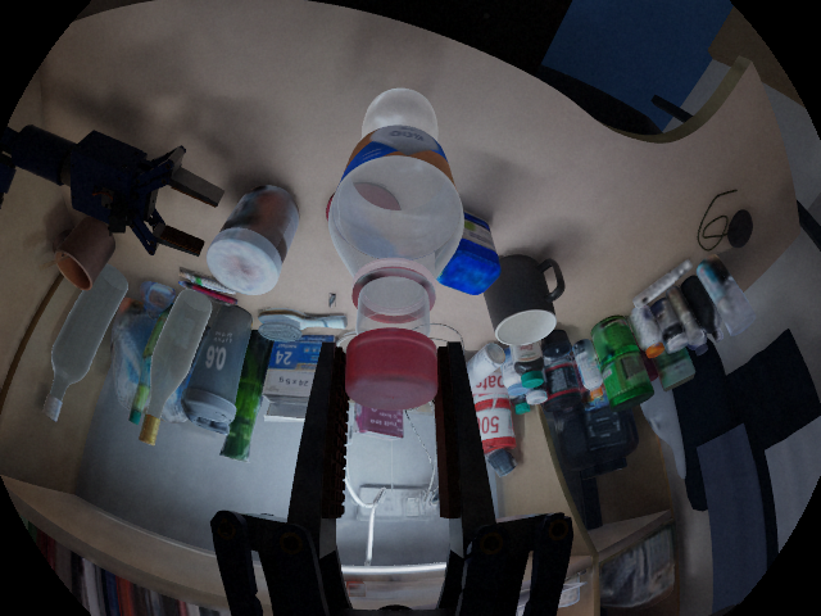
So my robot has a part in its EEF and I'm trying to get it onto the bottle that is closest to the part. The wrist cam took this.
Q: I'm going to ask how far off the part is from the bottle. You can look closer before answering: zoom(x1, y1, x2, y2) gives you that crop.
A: zoom(330, 280, 460, 410)
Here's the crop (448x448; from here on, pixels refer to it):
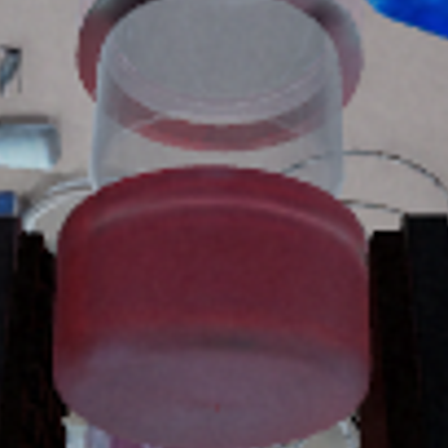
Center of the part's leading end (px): [212, 250]
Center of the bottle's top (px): [216, 182]
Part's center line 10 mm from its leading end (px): [211, 339]
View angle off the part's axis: 60.3°
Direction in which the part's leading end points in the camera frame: [-0.02, -0.79, 0.62]
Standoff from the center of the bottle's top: 5.2 mm
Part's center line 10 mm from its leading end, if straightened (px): [210, 339]
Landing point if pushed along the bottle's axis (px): [213, 207]

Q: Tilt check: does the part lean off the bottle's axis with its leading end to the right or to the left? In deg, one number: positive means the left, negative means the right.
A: 0.5

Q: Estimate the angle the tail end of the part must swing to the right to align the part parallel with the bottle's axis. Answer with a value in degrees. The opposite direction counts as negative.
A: -0.5

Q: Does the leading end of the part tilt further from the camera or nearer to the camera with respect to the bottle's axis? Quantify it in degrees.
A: 0.1° nearer

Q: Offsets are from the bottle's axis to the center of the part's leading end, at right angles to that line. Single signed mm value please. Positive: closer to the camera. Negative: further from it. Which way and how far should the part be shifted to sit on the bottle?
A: 4.7

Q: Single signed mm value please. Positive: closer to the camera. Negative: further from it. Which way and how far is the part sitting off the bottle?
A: -4.7
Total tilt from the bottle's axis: 0.6°
